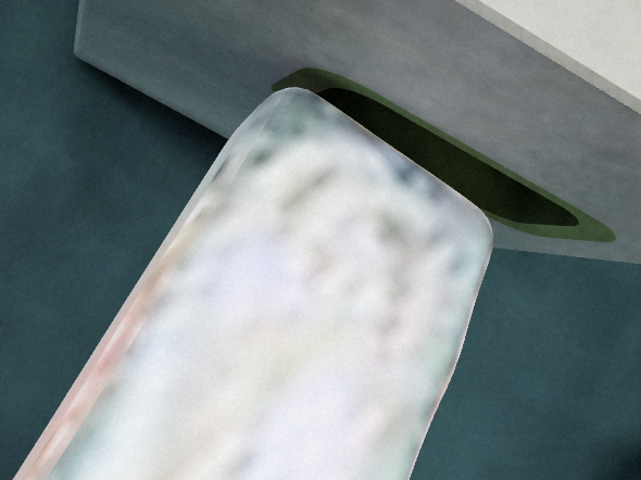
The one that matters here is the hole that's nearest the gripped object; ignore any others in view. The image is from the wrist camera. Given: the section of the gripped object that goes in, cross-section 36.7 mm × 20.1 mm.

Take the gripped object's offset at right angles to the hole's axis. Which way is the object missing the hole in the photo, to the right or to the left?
It's missing it to the left.

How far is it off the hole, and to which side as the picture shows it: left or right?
7 mm to the left

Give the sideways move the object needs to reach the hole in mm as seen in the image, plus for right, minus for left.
+7 mm

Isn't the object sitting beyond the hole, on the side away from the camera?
No

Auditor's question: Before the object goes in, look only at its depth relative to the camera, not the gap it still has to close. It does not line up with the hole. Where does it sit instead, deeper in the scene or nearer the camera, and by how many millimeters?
Nearer the camera, 2 mm

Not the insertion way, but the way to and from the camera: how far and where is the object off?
2 mm too close to the camera

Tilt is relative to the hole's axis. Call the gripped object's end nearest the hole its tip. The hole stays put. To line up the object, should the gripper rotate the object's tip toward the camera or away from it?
Rotate the tip 20° toward the camera.

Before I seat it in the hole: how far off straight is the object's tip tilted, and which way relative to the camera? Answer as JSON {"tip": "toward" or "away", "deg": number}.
{"tip": "away", "deg": 20}

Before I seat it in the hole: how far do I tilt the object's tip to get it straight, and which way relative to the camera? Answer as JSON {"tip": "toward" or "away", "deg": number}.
{"tip": "toward", "deg": 20}
